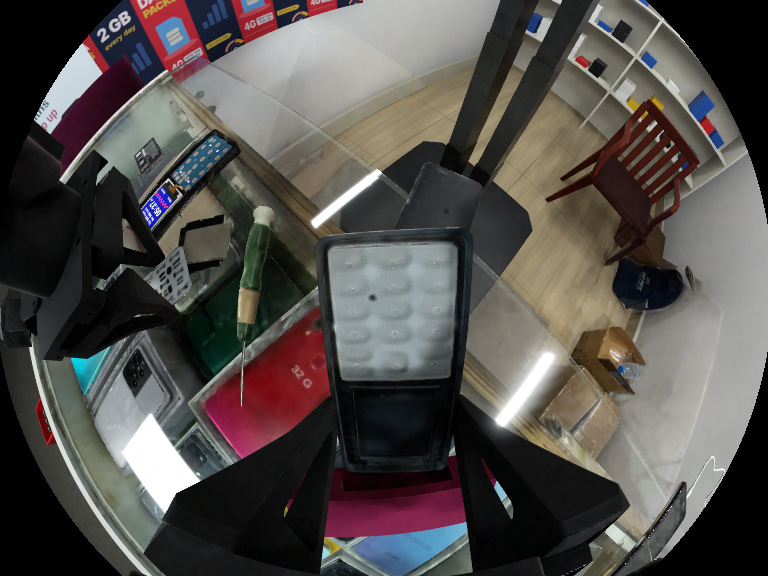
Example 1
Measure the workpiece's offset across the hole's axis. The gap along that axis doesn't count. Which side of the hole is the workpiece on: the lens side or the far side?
the far side

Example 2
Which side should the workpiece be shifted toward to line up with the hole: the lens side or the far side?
the lens side

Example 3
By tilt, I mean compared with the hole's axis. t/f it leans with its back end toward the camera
true

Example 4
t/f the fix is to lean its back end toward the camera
false

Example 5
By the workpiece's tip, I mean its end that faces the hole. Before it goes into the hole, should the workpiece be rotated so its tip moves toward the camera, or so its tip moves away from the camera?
It should be rotated so its tip moves toward the camera.

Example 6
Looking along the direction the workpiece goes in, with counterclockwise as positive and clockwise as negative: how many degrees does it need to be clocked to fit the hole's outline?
6.1°
